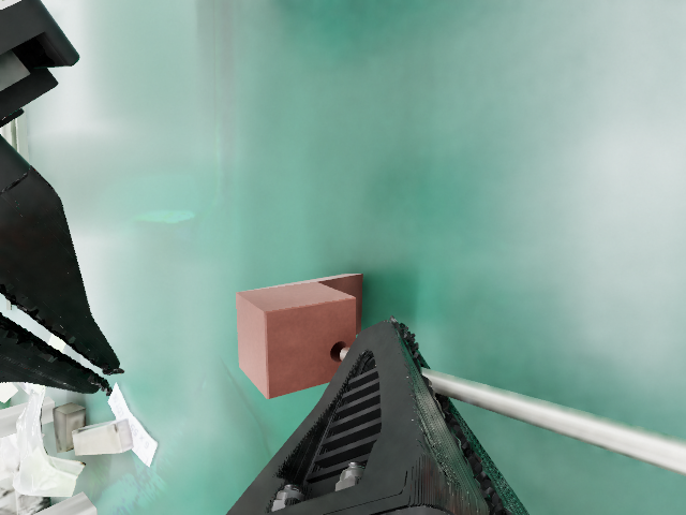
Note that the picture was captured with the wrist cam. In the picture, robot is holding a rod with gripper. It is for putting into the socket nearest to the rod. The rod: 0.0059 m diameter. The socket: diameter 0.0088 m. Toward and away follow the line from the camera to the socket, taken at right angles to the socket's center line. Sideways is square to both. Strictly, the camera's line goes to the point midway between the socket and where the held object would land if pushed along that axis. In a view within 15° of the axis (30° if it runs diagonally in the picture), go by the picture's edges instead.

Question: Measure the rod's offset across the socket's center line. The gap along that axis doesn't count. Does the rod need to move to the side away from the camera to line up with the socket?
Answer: Yes
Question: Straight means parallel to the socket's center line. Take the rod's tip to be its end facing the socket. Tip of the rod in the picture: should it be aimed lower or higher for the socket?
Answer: higher
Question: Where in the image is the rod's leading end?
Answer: x=345, y=354
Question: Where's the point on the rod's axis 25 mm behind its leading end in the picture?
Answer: x=384, y=366
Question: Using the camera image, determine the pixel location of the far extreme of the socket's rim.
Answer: x=346, y=356
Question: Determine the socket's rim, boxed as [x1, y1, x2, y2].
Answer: [330, 341, 348, 362]
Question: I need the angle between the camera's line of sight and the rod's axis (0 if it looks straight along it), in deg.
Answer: 34°
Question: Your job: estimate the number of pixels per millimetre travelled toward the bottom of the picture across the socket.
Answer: 2.5
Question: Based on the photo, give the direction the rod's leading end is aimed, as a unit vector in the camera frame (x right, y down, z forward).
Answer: [-0.53, 0.04, 0.85]
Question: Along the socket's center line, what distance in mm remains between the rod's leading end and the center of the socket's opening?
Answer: 6.8 mm
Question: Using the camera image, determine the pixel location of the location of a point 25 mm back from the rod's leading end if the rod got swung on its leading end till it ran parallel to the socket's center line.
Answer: x=383, y=378
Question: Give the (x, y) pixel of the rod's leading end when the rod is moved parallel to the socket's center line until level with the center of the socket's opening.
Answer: x=336, y=348
